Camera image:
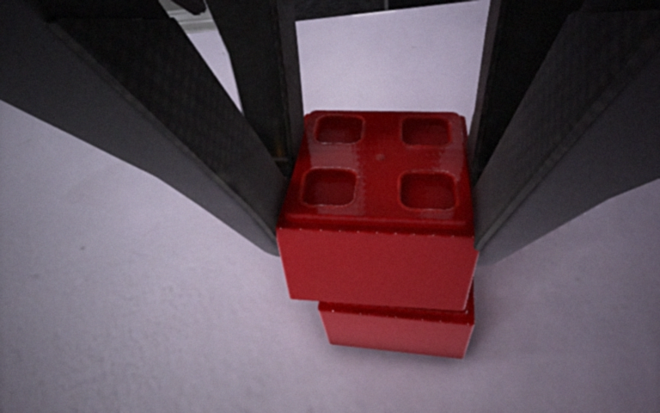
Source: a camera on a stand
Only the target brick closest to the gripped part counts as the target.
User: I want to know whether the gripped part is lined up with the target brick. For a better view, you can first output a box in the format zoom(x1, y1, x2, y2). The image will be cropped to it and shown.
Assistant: zoom(220, 93, 540, 413)
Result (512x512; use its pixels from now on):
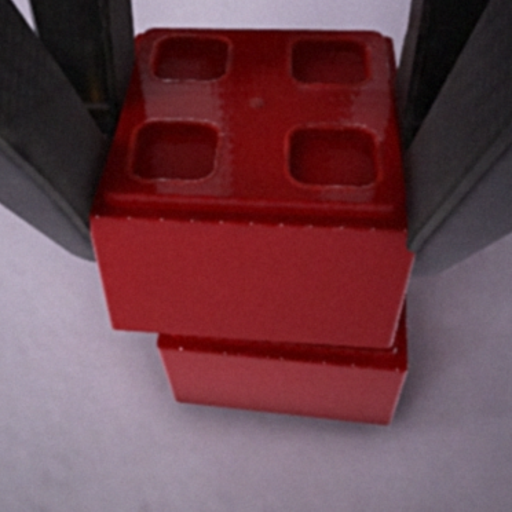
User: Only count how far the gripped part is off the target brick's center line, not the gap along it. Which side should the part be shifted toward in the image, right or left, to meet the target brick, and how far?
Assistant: Right, 4.1 mm
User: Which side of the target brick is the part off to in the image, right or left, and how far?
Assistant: Left, 4.1 mm
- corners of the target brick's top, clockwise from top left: (196, 156), (395, 166), (399, 355), (164, 333)
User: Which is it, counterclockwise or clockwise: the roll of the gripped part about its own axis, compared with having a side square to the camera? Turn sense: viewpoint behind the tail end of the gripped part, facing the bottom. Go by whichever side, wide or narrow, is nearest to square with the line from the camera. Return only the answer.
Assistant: clockwise
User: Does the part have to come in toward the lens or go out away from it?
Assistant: out
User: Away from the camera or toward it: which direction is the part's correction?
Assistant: Away from the camera.
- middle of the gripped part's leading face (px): (254, 233)
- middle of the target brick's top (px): (286, 244)
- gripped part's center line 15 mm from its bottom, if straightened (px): (248, 158)
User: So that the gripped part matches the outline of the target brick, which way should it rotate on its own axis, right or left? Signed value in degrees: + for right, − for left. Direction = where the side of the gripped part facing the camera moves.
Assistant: -3
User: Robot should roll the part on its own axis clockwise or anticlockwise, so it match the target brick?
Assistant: clockwise
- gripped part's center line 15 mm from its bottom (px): (255, 144)
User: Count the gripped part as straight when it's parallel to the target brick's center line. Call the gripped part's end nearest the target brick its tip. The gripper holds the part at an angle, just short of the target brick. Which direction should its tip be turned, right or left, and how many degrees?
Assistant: Right, 3 degrees
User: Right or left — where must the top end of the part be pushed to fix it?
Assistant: It must be pushed to the left.
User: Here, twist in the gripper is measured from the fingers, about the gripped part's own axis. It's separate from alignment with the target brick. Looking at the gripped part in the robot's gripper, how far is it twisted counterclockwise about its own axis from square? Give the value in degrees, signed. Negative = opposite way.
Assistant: 2
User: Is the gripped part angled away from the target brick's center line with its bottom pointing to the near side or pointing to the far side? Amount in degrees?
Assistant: 8 degrees to the near side
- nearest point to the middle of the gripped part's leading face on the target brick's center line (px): (286, 216)
